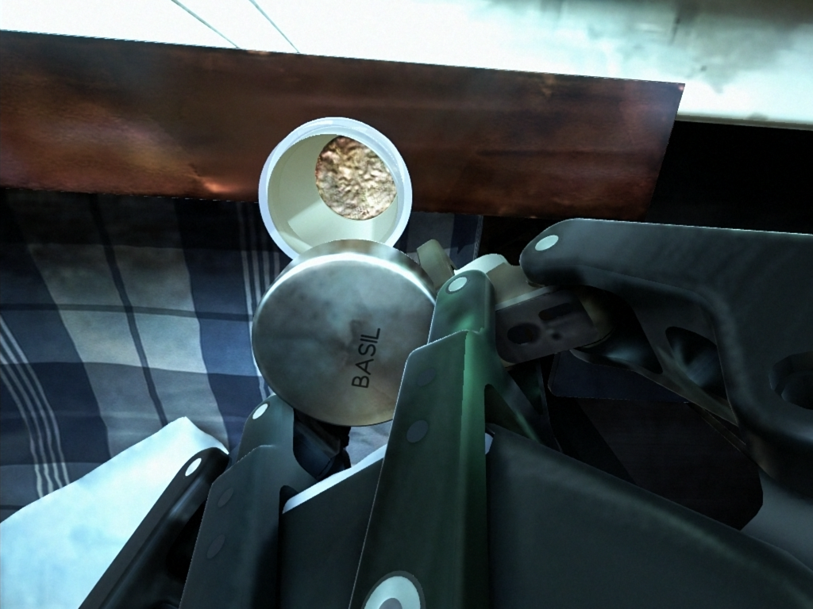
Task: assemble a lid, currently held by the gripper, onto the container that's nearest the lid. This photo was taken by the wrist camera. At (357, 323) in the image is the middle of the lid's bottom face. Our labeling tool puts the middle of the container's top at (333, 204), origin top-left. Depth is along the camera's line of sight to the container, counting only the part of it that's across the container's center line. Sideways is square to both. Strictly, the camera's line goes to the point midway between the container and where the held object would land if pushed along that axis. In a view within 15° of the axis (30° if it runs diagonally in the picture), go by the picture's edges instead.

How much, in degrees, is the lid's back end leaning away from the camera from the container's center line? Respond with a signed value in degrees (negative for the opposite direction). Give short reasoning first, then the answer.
If it were straight, the lid would be seen about 27° from end-on
It's seen about 27° from end-on
Its back end leans 27 - 27 = 0°
=> 0

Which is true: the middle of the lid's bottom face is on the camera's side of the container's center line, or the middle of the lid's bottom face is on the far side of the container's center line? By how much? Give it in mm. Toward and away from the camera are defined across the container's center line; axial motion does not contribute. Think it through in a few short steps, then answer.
Leading end at (357, 323), container at (333, 204)
Gap along the axis ≈ 15.7 mm
Pushed straight on, it lands at (361, 299)
Its miss has a component of 77.9 px away from the camera
Scale that way ≈ 3.47 px/mm
Offset = 77.9 / 3.47 = 22.4 mm
=> far side, 22.4 mm

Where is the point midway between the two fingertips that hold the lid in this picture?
(385, 303)

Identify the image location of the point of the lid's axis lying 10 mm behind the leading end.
(353, 342)

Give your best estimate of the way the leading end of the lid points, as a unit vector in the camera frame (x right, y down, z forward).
[-0.03, -0.40, 0.92]

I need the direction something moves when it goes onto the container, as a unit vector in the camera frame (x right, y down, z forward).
[-0.03, -0.40, 0.92]

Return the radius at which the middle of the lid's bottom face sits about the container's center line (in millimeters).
27.7 mm
